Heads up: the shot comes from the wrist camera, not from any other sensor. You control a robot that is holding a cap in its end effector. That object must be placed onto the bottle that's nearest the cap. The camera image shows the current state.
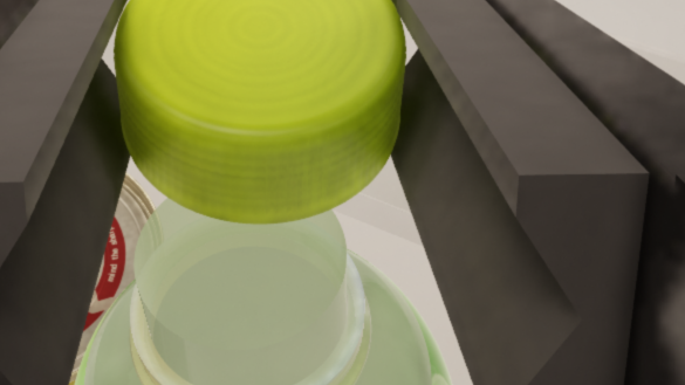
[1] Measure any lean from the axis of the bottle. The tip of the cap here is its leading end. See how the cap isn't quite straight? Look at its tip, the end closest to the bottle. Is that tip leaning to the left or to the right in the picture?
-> Left

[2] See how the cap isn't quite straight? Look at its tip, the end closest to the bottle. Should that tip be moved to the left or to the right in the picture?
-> Right

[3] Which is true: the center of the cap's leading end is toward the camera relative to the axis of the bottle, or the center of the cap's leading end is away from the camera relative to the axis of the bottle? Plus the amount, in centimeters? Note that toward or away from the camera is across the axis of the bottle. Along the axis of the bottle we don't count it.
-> Away, 0.6 cm

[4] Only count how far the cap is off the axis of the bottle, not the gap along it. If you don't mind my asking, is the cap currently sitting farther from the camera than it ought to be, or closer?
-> farther

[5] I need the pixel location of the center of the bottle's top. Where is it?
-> [240, 253]

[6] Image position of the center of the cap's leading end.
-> [260, 111]

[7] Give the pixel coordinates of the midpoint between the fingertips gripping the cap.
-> [257, 48]

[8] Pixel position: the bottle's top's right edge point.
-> [346, 241]

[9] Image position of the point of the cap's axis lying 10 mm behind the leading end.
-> [259, 47]

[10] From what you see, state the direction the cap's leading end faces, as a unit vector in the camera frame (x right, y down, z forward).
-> [0.02, 0.67, 0.74]

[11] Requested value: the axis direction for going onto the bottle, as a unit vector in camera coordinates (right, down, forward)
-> [0.07, 0.67, 0.74]

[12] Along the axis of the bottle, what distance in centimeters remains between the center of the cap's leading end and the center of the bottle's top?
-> 1.9 cm

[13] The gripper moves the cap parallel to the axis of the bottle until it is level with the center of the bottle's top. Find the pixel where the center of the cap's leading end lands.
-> [269, 211]

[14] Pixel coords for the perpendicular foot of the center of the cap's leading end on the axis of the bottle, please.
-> [226, 155]

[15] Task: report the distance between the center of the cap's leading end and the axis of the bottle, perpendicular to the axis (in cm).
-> 0.7 cm
